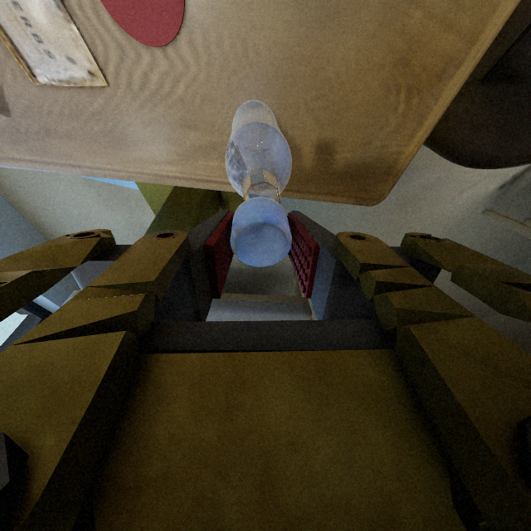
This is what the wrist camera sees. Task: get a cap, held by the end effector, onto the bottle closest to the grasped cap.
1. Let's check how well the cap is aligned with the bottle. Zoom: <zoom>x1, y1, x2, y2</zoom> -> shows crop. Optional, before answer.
<zoom>200, 160, 320, 280</zoom>
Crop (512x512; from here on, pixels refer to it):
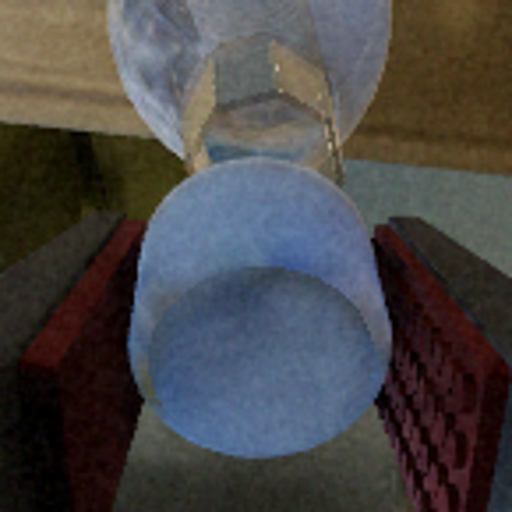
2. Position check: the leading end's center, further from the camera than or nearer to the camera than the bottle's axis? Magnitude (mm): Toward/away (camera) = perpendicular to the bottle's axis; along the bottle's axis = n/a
0.3 mm nearer
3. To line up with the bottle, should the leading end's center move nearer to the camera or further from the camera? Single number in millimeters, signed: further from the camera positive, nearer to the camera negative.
0.3
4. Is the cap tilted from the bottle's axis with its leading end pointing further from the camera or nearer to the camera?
further
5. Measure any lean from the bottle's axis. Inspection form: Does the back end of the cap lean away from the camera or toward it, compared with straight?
The back end leans 5.9° toward the camera.
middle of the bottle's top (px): (266, 172)
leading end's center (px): (257, 270)
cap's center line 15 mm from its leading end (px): (260, 331)
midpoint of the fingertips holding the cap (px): (257, 300)
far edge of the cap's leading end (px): (265, 363)
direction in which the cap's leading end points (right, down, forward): [-0.04, -0.68, 0.73]
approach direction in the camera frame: [-0.06, -0.75, 0.66]
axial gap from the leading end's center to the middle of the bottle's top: 26.7 mm
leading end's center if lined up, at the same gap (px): (275, 270)
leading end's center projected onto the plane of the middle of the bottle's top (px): (250, 171)
